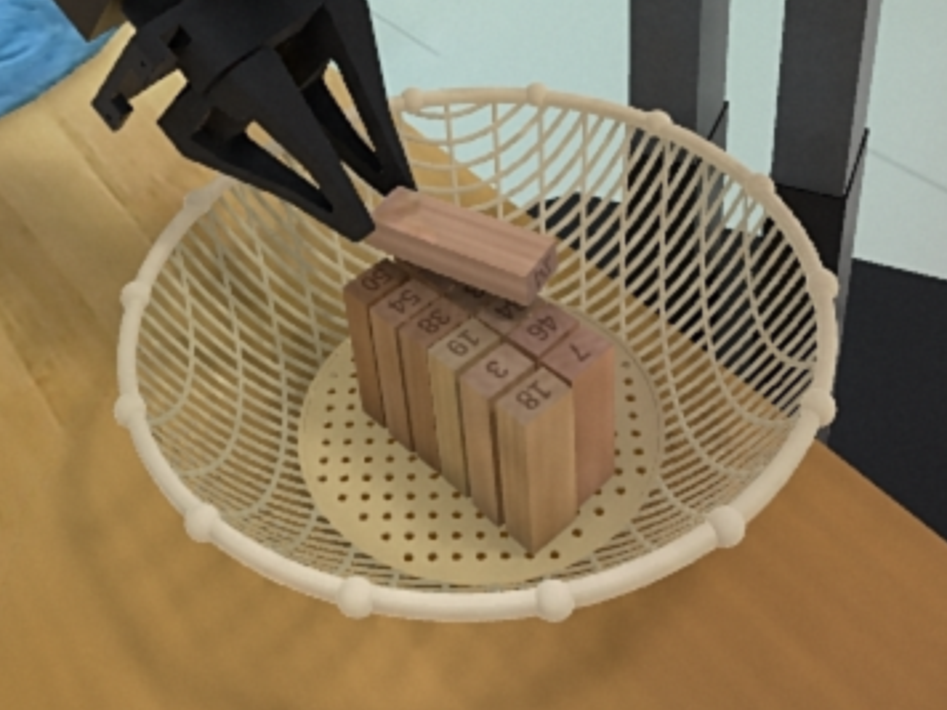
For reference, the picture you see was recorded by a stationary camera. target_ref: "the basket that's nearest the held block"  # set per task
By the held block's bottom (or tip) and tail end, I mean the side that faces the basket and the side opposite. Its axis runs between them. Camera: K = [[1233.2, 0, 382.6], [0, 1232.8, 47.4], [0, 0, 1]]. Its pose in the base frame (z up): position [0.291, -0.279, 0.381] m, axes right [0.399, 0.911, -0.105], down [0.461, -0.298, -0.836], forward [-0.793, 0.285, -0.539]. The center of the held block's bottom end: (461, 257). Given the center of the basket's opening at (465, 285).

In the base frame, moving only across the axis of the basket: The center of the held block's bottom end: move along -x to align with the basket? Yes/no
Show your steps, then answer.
Move right ≈ 0.5 mm, along [0.39, 0.92, 0.00]
Move to the far side ≈ -10.9 mm, along [-0.92, 0.39, 0.00]
x: 0.5 × 0.39 + -10.9 × -0.92 = 10.2 mm
Answer: no
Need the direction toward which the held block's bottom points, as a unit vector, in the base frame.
[0.02, 0.01, -1.00]
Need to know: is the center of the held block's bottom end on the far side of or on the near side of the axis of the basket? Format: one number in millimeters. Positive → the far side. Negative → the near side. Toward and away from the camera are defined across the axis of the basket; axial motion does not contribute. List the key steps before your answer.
Bottom at (461, 257), basket at (465, 285)
Gap along the axis ≈ 3.0 mm
Pushed straight in, it lands at (462, 263)
Its miss has a component of 21.5 px to the far side
Scale that way ≈ 1.97 px/mm
Offset = 21.5 / 1.97 = 10.9 mm
Answer: 10.9
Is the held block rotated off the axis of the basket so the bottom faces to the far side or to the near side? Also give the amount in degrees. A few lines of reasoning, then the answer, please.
If it were straight, the held block would be seen about 47° from end-on
It's seen about 48° from end-on
Its tail end leans 48 - 47 = 1° to the far side, so its bottom points to the near side
Answer: 1° to the near side
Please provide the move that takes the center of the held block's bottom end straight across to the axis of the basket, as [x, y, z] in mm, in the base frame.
[10.2, -3.8, 0.0]
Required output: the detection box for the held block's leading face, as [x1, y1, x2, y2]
[369, 213, 558, 307]
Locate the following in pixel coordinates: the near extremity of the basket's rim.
(495, 592)
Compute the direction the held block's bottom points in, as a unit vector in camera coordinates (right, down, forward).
[0.12, 0.84, 0.53]
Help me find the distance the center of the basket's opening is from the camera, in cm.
44.1 cm
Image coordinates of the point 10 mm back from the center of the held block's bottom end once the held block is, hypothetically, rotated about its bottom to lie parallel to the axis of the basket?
(459, 236)
